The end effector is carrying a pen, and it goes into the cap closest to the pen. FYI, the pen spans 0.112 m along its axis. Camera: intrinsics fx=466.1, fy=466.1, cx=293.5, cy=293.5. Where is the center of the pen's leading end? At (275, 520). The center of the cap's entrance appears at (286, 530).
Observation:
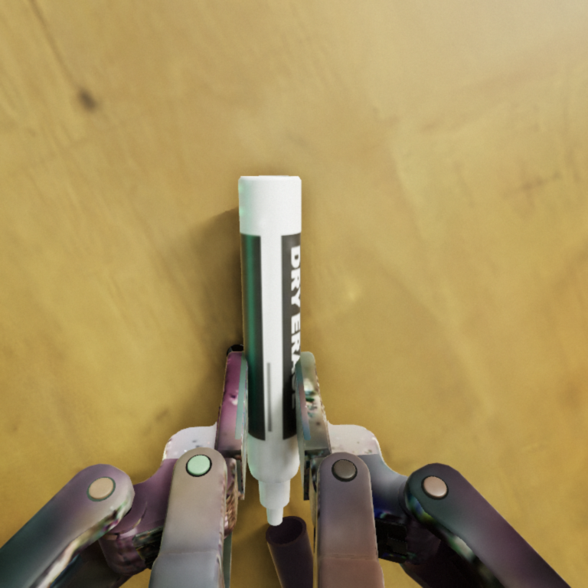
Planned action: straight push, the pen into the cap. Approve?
No. Swing the pen's tail end 12° left and 6° farther from the camera, pivoting on its leading end. Shift the pen 2.6 mm right. Then slide it straight in.
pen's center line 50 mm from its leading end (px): (272, 384)
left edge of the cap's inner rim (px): (269, 536)
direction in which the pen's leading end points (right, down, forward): [0.00, 0.96, 0.26]
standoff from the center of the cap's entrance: 5.8 mm
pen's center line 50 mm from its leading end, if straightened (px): (237, 384)
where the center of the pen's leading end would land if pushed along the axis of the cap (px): (279, 534)
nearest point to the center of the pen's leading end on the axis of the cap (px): (282, 516)
